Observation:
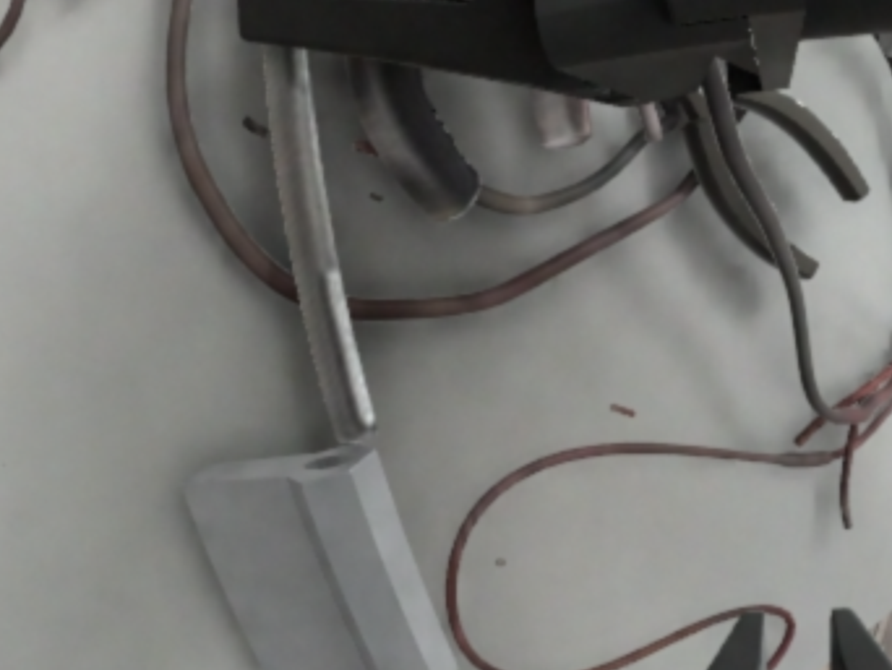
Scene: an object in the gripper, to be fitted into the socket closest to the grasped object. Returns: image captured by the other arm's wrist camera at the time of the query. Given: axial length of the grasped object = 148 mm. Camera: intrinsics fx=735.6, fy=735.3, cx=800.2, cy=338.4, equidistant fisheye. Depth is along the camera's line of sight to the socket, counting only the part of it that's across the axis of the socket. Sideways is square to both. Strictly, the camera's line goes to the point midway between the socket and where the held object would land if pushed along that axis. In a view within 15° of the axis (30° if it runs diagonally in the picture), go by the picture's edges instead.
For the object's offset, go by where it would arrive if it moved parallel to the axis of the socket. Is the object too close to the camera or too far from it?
Too far
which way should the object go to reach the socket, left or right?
left
